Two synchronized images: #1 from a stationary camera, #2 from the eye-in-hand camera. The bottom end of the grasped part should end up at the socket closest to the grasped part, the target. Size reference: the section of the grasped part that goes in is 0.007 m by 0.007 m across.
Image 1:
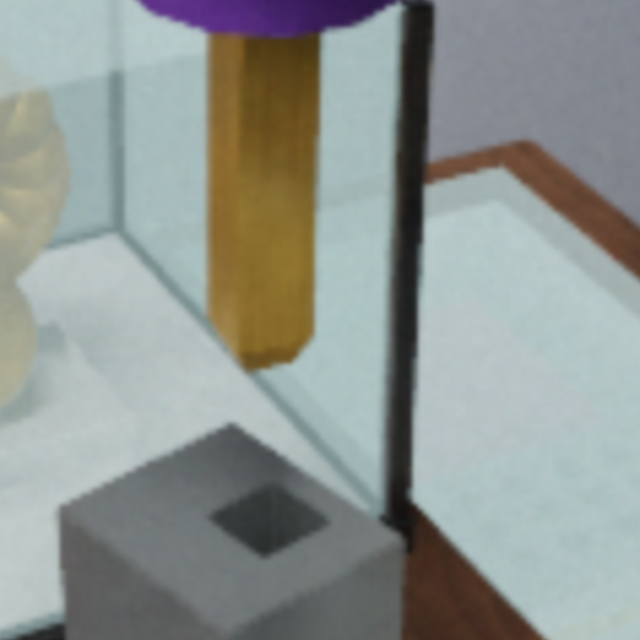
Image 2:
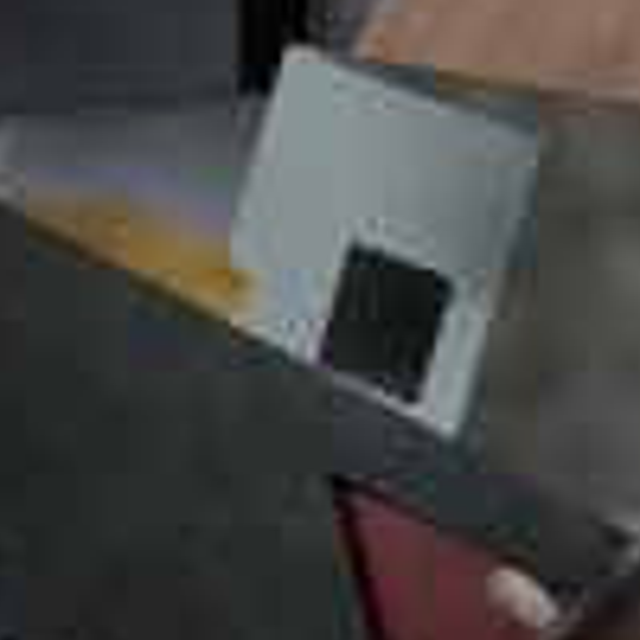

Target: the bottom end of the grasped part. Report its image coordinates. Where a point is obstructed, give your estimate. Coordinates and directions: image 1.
[260, 356]

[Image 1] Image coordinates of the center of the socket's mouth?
[268, 519]

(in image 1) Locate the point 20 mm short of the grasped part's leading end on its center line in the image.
[262, 146]

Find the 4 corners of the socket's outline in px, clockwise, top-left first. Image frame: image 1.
[204, 516], [273, 481], [333, 522], [263, 559]

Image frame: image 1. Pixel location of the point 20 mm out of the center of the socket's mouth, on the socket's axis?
[269, 327]

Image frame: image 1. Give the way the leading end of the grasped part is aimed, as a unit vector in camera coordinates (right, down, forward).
[-0.12, 0.79, 0.59]

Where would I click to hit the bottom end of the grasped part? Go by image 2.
[213, 299]

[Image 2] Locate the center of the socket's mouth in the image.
[383, 323]

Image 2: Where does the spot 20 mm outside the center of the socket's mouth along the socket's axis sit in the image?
[183, 309]

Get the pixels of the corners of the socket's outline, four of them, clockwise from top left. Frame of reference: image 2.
[350, 239], [455, 280], [417, 408], [313, 365]

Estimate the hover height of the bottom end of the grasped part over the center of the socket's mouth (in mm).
17.0

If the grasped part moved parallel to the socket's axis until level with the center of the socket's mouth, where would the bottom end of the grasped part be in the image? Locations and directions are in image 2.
[380, 312]

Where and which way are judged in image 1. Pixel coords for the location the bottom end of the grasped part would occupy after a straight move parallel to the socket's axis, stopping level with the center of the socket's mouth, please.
[260, 518]

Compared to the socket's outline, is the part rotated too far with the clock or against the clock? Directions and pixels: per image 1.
with

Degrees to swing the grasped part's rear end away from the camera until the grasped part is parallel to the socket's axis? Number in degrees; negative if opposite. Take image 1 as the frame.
0

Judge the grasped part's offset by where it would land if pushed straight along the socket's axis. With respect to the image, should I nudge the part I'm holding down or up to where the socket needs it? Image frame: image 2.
down

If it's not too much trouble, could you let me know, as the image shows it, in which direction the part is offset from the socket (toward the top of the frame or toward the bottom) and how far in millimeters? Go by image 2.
Toward the top of the frame, 0.7 mm
